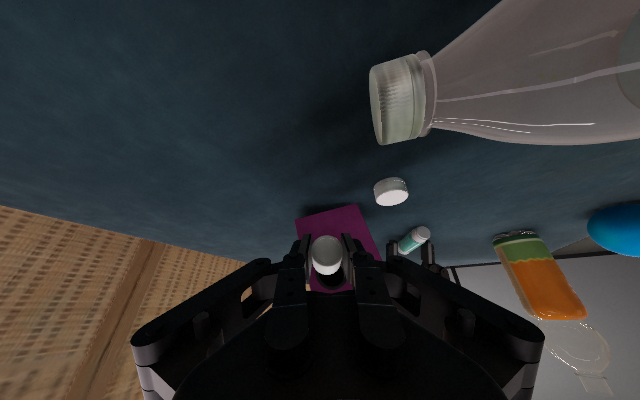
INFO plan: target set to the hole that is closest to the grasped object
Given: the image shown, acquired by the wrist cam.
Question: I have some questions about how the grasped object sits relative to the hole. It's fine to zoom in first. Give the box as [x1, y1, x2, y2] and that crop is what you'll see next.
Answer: [260, 210, 360, 310]
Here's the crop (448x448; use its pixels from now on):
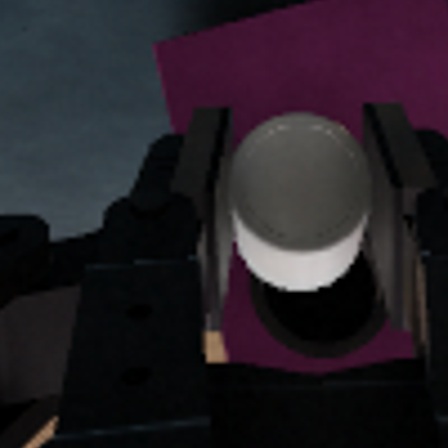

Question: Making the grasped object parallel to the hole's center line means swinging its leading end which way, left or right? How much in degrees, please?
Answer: right, 0.6 degrees

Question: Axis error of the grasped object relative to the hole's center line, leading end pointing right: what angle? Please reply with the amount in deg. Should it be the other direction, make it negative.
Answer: -0.6

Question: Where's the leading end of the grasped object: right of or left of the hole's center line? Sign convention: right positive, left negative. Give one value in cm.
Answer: -0.5

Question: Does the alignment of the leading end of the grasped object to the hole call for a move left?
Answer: no

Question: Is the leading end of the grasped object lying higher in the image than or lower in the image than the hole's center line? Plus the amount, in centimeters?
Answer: higher, 0.6 cm
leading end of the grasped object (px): (298, 223)
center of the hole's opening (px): (321, 277)
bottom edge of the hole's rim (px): (323, 342)
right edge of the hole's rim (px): (381, 277)
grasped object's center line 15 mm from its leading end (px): (299, 198)
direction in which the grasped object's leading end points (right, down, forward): [0.02, 0.57, 0.82]

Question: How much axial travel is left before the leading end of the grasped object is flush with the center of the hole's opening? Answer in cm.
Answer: Hard to tell when looking along the axis: roughly 1.7 to 3.7 cm. A look from the side would settle it.
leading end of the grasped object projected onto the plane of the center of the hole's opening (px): (298, 247)
